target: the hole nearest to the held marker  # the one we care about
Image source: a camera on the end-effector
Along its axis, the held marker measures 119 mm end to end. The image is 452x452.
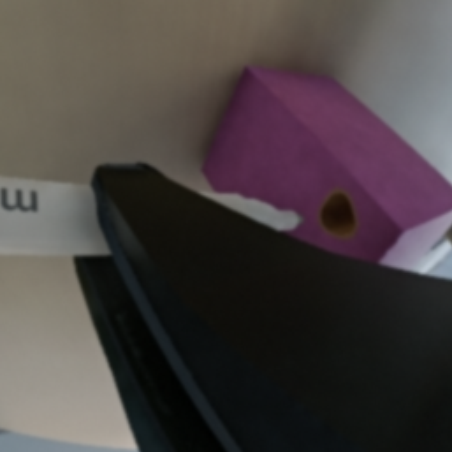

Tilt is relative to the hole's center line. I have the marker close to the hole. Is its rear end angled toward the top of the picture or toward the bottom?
Top
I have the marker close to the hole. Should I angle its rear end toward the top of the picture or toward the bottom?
Bottom
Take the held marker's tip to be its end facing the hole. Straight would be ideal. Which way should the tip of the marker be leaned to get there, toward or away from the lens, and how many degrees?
Toward the lens, 8°
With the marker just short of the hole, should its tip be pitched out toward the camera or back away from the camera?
Out toward the camera
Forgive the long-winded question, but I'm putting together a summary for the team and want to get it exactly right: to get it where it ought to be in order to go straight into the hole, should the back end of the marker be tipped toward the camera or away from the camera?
Away
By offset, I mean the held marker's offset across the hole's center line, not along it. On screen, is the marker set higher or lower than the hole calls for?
higher
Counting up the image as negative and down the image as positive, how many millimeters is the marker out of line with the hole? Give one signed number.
-1.2 mm
